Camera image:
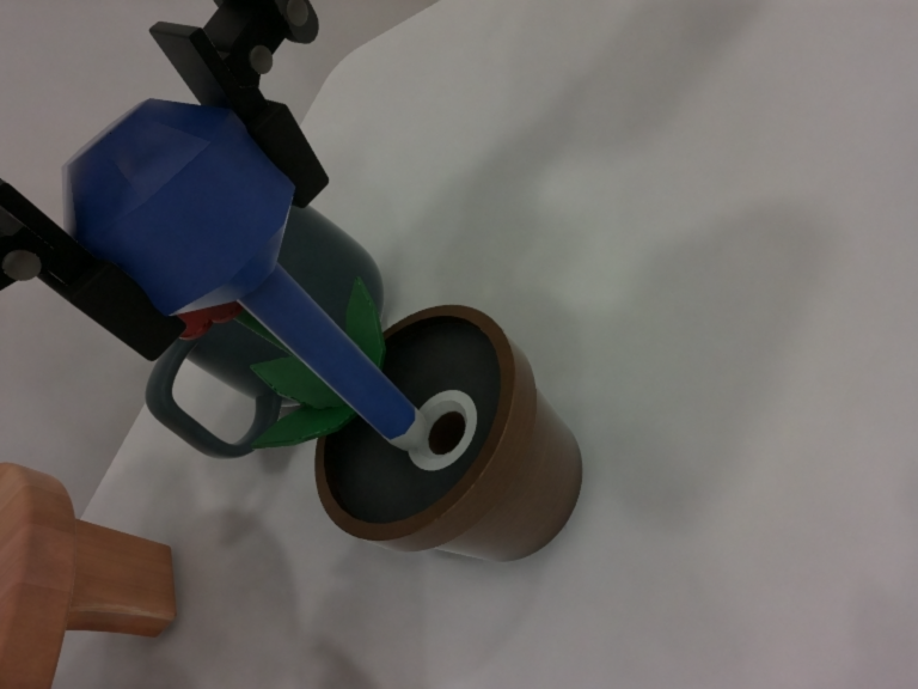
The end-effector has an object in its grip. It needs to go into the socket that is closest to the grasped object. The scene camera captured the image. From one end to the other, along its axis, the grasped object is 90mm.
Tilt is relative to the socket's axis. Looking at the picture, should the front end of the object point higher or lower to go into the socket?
higher
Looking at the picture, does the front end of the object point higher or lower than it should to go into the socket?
lower
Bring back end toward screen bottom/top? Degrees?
Toward screen bottom, 9.3°
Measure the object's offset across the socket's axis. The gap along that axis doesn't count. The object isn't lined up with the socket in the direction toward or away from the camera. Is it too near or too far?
Too far
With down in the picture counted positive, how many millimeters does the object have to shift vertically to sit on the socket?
-5.2 mm
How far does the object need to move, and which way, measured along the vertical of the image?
5.2 mm toward the top
